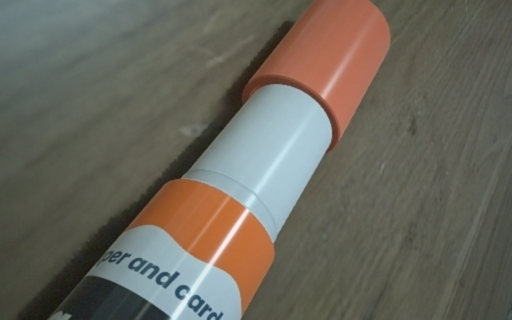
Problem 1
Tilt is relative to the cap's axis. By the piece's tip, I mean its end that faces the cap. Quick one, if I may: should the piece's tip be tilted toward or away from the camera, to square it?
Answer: Toward
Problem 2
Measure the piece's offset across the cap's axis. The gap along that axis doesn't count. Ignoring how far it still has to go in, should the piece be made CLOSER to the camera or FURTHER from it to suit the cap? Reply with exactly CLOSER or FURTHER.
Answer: FURTHER
